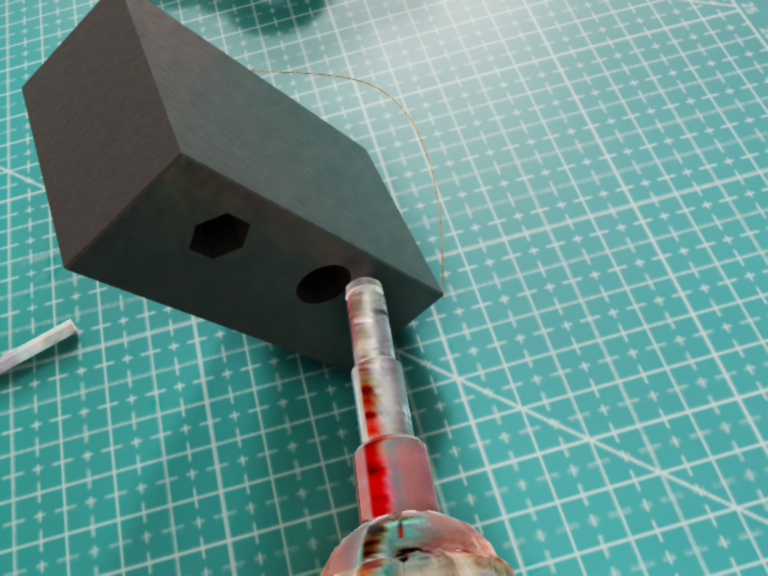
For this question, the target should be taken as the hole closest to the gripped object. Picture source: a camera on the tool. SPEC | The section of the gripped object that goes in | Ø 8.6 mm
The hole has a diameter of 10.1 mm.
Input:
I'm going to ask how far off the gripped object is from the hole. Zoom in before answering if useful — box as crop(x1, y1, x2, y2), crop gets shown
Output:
crop(210, 210, 460, 460)
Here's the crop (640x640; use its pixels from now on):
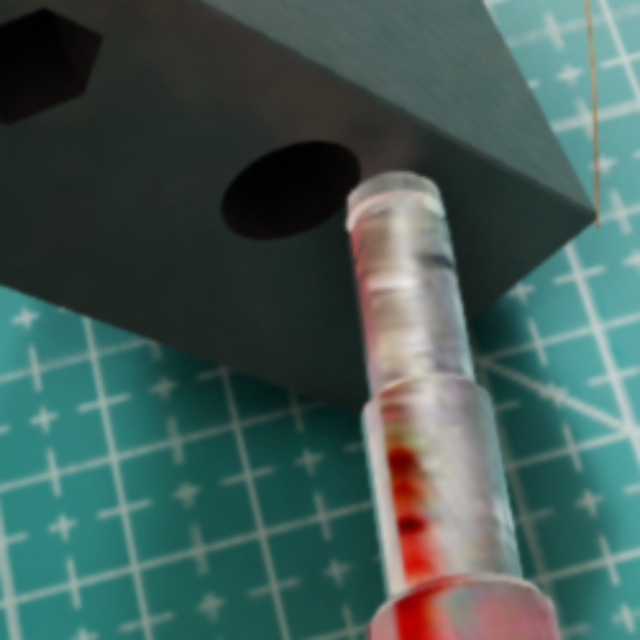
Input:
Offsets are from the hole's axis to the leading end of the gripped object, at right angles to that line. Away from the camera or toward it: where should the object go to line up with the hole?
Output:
Toward it
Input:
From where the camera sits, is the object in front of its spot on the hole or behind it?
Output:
behind
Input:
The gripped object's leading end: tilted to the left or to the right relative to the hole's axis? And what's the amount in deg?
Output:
13° right
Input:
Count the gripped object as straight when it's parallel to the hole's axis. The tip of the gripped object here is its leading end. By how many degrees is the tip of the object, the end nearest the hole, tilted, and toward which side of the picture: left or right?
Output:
13° to the right
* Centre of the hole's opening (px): (291, 191)
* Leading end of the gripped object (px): (391, 193)
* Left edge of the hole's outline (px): (223, 222)
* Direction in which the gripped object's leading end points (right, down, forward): [-0.14, -0.81, 0.57]
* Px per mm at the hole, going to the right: 14.6
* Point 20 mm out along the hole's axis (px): (394, 424)
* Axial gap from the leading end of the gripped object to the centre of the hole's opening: 1.3 mm
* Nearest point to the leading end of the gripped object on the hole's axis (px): (297, 206)
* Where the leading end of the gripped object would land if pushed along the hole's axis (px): (384, 179)
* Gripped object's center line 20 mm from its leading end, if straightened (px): (500, 423)
